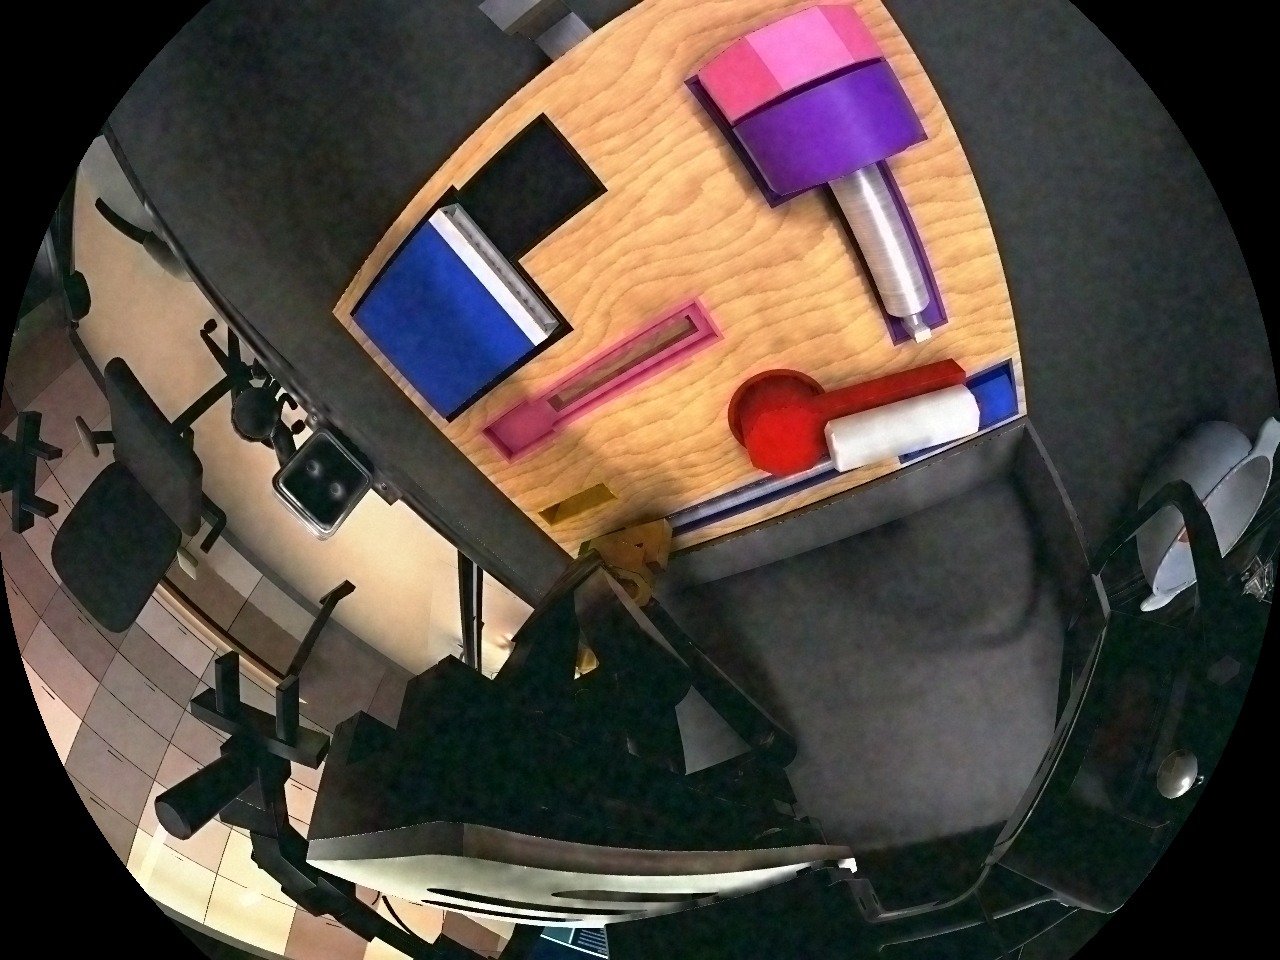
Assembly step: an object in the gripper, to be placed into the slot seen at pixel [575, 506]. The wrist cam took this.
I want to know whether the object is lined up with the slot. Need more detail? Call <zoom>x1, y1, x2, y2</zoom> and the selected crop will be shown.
<zoom>500, 380, 830, 710</zoom>
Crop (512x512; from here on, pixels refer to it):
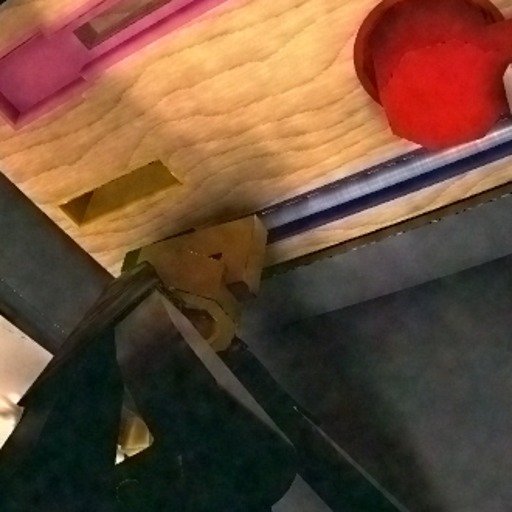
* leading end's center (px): (202, 239)
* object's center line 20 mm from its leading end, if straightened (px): (189, 299)

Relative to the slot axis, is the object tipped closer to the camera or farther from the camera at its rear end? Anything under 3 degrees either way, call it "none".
none
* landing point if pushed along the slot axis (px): (208, 212)

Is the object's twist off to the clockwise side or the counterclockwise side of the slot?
clockwise
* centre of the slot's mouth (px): (116, 195)
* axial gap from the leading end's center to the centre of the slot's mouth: 10 mm
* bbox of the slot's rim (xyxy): [58, 160, 181, 226]

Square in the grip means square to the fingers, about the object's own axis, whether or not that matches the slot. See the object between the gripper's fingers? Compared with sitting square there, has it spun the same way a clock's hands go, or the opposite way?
It has spun the same way as a clock's hands, by 5.8°.

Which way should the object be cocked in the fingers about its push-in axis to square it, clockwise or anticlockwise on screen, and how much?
anticlockwise, 5.8°
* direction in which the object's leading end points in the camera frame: [0.17, -0.64, 0.75]
